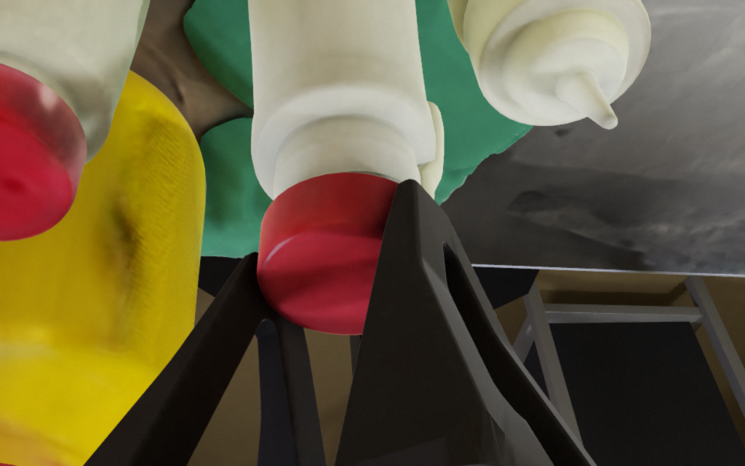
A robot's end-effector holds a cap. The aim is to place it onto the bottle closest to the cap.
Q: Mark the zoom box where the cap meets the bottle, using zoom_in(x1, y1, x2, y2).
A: zoom_in(210, 90, 490, 370)
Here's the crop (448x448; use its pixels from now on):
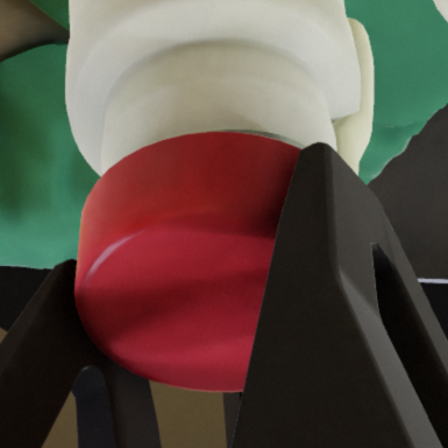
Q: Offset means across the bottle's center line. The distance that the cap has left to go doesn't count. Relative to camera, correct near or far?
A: Far
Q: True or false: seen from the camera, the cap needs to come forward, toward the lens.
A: False
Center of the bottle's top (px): [228, 215]
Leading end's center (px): [222, 233]
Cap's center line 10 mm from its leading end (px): [221, 290]
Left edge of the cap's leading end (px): [81, 238]
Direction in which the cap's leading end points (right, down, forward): [-0.01, -0.74, 0.68]
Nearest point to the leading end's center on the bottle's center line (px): [231, 239]
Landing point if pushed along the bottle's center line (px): [220, 208]
